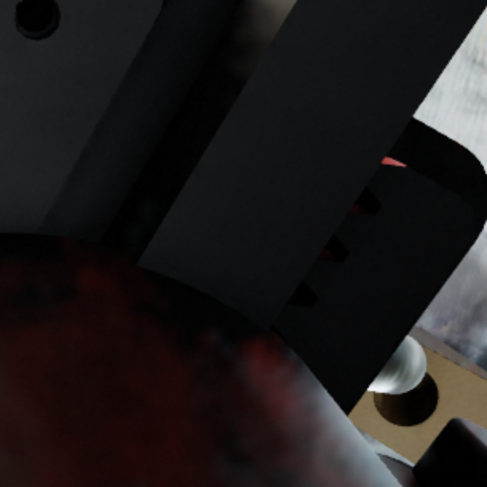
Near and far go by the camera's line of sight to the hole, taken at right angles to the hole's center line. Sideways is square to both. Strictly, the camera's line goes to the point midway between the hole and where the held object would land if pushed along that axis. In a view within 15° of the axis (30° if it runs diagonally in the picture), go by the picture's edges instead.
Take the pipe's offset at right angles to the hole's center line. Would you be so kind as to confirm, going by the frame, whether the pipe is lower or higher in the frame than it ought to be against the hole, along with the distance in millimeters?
Higher, 8.7 mm

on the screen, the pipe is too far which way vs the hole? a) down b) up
b

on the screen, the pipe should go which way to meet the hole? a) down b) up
a
